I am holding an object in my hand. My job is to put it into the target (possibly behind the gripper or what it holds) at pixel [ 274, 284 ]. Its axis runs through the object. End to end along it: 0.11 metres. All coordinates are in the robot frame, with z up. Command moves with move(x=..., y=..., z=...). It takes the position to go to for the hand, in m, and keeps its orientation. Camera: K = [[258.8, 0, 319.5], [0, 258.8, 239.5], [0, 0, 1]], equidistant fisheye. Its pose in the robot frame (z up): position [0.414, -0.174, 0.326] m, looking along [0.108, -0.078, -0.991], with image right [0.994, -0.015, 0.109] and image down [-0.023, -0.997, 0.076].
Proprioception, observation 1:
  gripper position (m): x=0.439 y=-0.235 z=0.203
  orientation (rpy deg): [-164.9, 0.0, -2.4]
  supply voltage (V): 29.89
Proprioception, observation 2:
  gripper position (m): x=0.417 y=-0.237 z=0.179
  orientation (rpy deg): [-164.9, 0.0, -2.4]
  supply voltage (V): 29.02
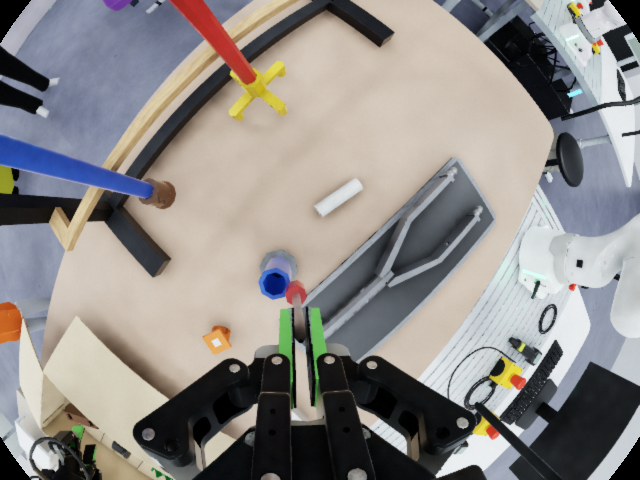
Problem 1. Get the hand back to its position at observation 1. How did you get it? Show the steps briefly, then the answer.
Now at x=0.417 y=-0.237 z=0.179
Move by x=0.022 y=0.002 z=0.024
x: 0.417 + 0.022 = 0.439
y: -0.237 + 0.002 = -0.235
z: 0.179 + 0.024 = 0.203
=> move(x=0.439, y=-0.235, z=0.203)
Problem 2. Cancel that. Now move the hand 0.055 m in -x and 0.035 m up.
move(x=0.362, y=-0.237, z=0.214)
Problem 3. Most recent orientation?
[-164.9, 0.0, -2.4]
